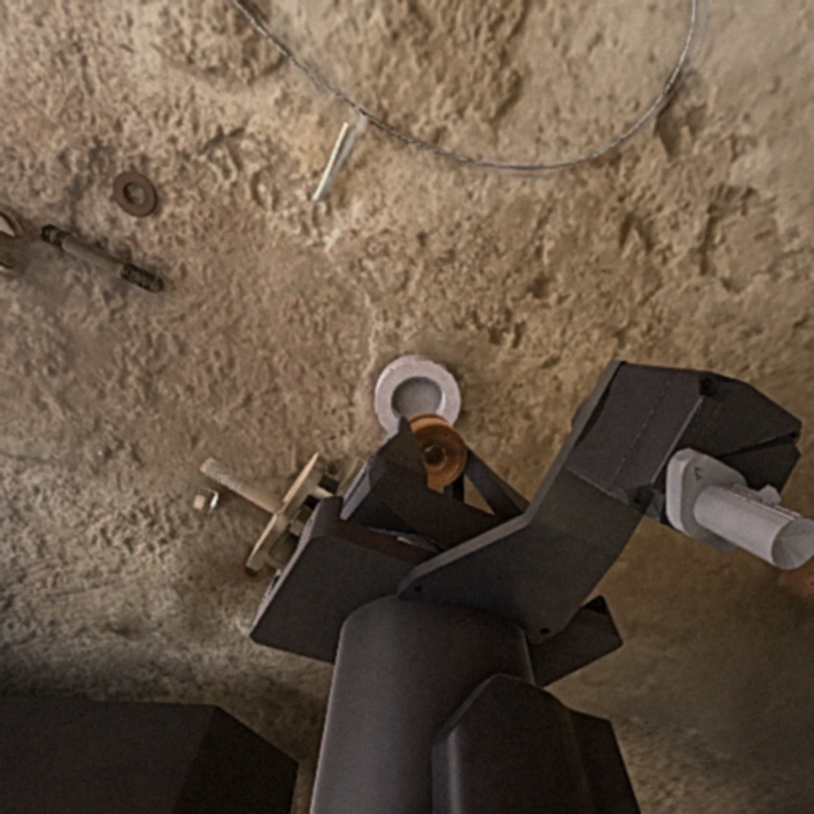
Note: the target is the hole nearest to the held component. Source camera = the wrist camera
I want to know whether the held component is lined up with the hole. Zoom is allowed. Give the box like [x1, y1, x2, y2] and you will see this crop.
[320, 340, 480, 500]
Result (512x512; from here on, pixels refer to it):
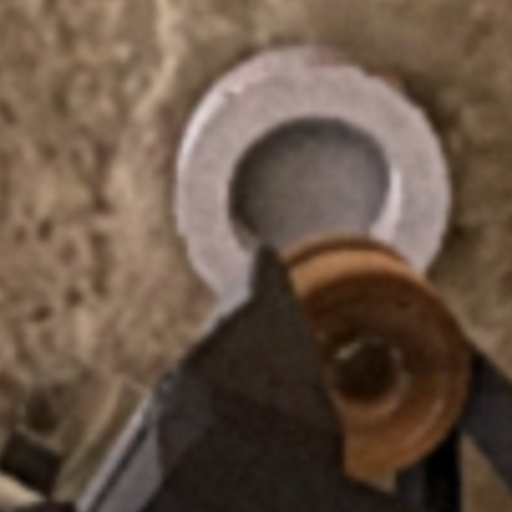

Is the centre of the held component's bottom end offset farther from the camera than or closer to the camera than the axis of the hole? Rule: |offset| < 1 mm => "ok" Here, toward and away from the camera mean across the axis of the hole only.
Farther

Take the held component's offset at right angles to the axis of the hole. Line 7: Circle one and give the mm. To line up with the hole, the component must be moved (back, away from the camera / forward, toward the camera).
Forward, toward the camera, 11 mm

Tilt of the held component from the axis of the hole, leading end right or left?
Left

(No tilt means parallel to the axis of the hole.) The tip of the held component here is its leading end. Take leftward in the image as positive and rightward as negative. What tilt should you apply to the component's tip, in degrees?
-7°

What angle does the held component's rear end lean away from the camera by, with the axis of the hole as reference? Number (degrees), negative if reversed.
-3

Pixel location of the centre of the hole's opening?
[314, 201]

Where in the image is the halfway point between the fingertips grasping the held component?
[345, 316]

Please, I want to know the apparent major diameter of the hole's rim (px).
175 px

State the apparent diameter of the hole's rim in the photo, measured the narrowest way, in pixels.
167 px

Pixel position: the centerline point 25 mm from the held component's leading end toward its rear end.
[364, 376]

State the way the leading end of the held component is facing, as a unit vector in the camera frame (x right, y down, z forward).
[-0.14, -0.23, 0.96]

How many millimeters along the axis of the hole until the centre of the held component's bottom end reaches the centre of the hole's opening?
Hard to tell from this far: about 33 to 58 mm. A closer look would settle it.

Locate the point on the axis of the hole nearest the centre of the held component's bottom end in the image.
[330, 264]

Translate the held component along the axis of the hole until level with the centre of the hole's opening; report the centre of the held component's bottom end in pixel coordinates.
[317, 253]
